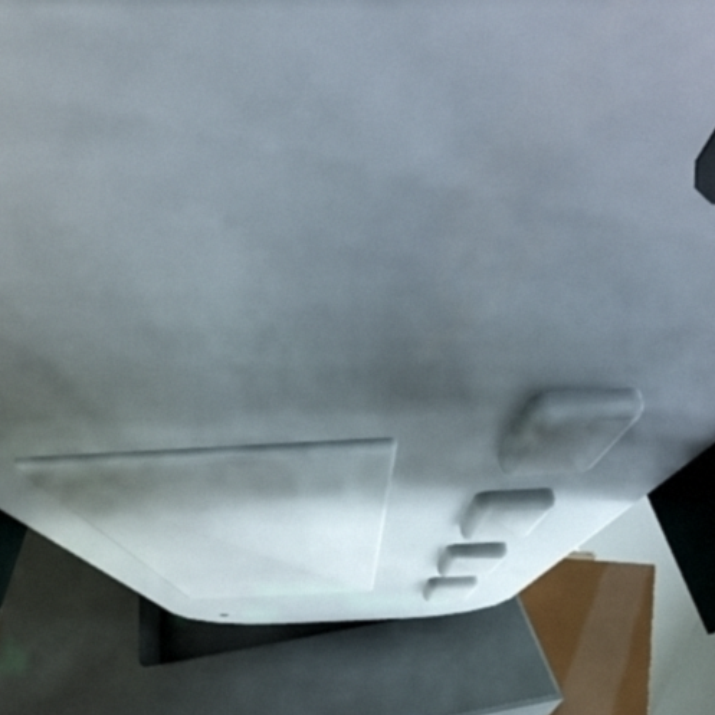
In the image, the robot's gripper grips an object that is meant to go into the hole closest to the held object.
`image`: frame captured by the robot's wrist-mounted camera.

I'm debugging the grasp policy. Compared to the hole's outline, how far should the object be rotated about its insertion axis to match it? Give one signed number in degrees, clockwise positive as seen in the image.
-9°
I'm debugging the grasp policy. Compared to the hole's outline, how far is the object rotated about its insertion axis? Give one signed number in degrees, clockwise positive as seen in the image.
9°
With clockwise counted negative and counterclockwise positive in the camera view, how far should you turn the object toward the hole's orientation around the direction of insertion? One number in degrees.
+9°
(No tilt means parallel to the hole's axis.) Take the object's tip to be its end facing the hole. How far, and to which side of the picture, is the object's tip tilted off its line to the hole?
2° to the right
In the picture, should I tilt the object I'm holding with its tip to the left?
Yes
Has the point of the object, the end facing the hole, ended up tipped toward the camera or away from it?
Away from it
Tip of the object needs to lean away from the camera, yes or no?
No
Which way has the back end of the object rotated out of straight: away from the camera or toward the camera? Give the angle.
Toward the camera, 16°
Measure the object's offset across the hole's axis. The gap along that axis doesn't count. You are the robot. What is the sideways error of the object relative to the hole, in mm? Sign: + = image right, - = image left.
+15.9 mm
